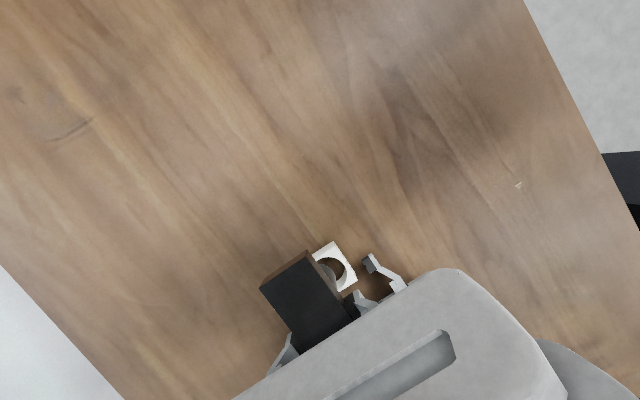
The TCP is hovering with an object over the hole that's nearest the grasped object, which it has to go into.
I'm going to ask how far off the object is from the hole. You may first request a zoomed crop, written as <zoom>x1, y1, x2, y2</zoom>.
<zoom>250, 230, 350, 330</zoom>
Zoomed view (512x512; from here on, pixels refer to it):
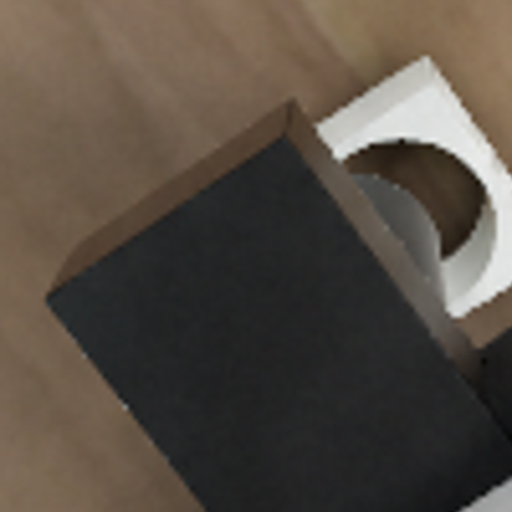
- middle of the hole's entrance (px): (401, 230)
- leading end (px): (355, 254)
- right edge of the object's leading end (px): (440, 250)
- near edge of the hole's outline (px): (396, 138)
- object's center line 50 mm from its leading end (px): (352, 398)
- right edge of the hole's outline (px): (496, 225)
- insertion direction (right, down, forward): [-0.01, -0.12, 0.99]
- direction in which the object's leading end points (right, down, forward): [0.01, -0.11, 0.99]
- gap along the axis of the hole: 3.3 mm
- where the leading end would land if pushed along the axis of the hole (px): (355, 246)
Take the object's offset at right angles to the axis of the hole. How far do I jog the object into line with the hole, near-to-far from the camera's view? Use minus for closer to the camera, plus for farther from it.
-3.1 mm
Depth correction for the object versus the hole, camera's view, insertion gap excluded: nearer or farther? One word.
nearer
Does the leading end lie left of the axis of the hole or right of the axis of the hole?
left
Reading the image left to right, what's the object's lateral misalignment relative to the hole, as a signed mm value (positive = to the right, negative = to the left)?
-10.1 mm
